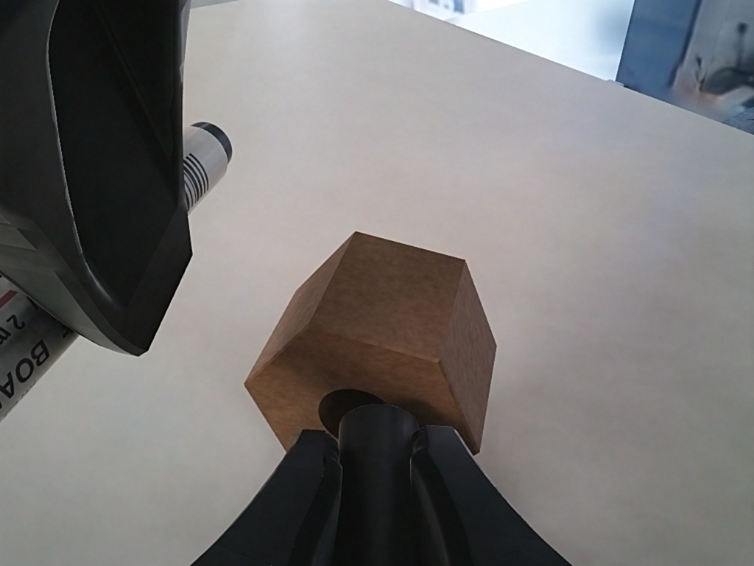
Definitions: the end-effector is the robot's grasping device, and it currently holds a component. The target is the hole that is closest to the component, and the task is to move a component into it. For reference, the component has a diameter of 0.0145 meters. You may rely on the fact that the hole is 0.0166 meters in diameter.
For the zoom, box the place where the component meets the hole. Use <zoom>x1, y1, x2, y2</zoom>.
<zoom>200, 246, 520, 566</zoom>
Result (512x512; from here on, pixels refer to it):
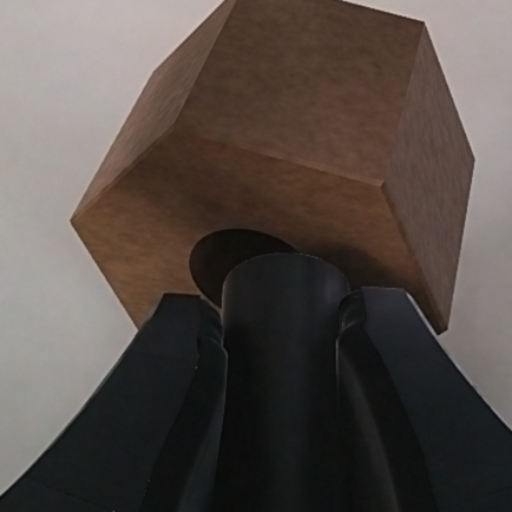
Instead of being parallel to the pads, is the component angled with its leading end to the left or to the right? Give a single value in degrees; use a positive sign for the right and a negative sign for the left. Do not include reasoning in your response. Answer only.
0
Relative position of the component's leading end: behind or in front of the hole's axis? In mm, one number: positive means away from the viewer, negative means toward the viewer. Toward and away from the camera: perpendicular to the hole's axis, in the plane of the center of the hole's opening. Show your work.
Leading end at (286, 288), hole at (253, 277)
Gap along the axis ≈ 6.0 mm
Pushed straight in, it lands at (298, 250)
Its miss has a component of 40.2 px toward the viewer
Scale that way ≈ 5.49 px/mm
Offset = 40.2 / 5.49 = 7.3 mm
Answer: -7.3
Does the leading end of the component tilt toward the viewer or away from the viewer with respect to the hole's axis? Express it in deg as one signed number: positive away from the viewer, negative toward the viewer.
-5
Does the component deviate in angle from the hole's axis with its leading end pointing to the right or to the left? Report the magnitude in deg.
15 degrees left
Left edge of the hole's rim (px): (189, 255)
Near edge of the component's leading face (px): (300, 252)
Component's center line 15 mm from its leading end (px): (284, 411)
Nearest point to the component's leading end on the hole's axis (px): (240, 315)
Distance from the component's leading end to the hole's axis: 8.4 mm
